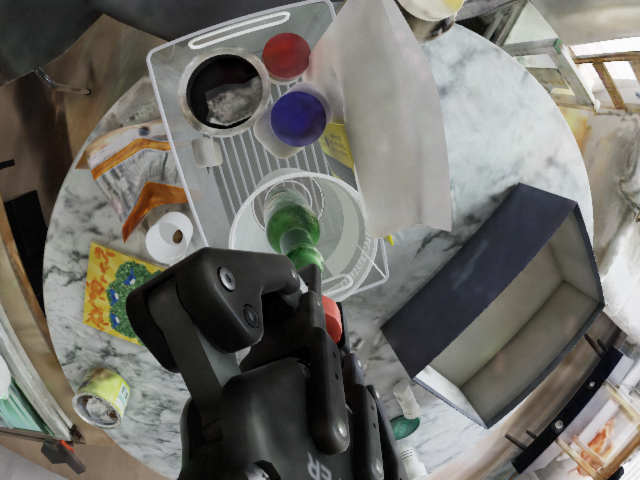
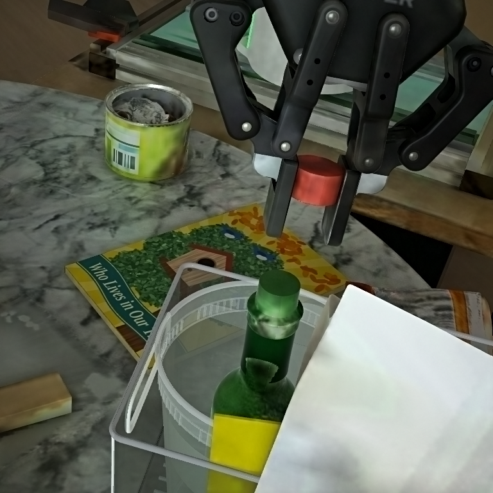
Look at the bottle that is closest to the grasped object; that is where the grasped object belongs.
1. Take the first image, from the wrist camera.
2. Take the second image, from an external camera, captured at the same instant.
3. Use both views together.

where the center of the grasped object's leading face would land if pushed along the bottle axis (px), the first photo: (300, 268)
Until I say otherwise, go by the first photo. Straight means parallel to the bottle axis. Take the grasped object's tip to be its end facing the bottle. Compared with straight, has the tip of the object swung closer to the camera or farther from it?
farther
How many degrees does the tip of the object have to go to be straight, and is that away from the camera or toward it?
3°, toward the camera
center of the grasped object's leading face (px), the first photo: (315, 314)
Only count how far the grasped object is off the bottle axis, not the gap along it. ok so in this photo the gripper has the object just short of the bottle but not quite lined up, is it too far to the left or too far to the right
too far to the left
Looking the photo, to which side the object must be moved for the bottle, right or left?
Right
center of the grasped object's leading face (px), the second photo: (311, 194)
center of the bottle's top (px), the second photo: (279, 282)
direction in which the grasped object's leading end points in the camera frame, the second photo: [-0.20, 0.87, 0.46]
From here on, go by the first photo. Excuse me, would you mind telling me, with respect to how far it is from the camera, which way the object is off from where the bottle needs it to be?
Too near the camera
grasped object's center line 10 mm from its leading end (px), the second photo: (316, 174)
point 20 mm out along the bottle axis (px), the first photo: (311, 292)
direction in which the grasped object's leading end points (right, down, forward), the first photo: [-0.01, -0.35, 0.94]
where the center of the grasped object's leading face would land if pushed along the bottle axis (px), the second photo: (293, 283)
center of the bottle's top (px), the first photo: (306, 276)
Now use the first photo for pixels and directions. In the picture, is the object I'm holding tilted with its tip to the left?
No
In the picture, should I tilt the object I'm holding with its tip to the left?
Yes
